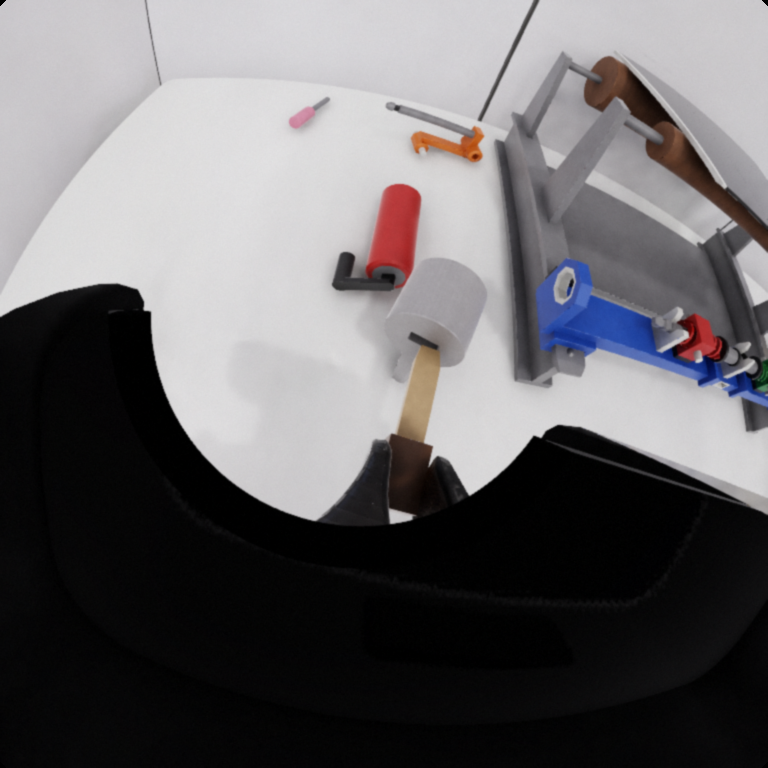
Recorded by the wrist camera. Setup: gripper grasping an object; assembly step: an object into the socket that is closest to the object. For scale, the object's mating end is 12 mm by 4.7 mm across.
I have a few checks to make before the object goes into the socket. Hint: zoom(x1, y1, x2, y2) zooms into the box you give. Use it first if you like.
zoom(350, 300, 490, 440)
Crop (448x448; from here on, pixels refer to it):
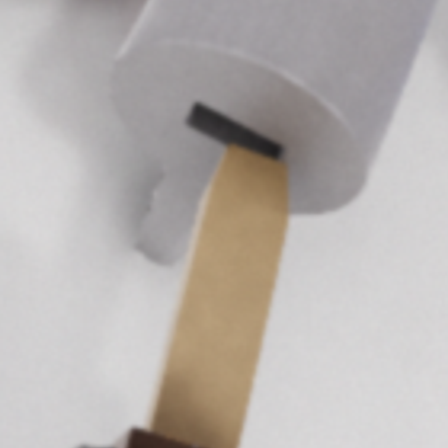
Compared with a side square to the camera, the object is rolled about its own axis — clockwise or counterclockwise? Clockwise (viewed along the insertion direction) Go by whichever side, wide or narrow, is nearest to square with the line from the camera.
Clockwise
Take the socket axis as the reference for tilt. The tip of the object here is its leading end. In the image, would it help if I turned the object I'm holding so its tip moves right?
Yes
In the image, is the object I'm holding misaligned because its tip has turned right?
No
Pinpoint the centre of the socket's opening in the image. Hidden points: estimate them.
(234,135)
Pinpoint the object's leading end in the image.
(257,155)
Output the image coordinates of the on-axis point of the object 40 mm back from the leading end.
(195,416)
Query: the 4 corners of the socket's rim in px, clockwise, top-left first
(195,100), (288,149), (272,169), (182,123)
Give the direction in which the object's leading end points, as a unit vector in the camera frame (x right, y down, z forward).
[0.25, -0.88, 0.40]
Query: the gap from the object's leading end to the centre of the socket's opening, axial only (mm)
1.3 mm
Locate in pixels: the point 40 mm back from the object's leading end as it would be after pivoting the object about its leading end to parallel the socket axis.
(143,400)
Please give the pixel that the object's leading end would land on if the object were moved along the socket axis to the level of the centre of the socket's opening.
(260,148)
